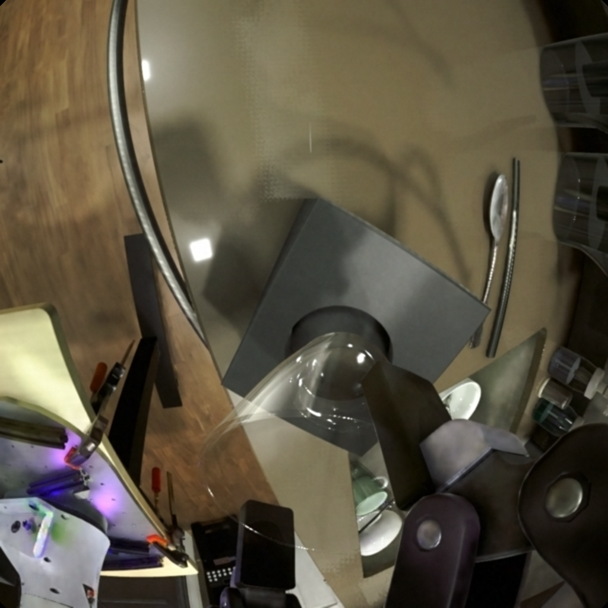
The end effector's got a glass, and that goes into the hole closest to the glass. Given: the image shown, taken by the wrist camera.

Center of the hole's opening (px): (338, 357)
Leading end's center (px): (341, 372)
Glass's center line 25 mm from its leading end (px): (336, 403)
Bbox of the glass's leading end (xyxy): [296, 330, 386, 406]
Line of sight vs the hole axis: 30°
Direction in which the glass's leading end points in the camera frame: [0.19, -0.33, 0.92]
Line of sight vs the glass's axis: 33°
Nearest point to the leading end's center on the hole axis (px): (337, 360)
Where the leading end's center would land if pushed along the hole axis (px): (341, 369)
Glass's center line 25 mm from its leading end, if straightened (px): (337, 403)
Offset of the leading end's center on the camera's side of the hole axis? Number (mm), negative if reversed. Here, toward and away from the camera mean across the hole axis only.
-7
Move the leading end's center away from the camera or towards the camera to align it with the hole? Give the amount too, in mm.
7 mm towards
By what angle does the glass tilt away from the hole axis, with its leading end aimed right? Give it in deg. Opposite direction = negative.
1
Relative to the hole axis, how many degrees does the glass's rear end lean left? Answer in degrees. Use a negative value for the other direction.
1
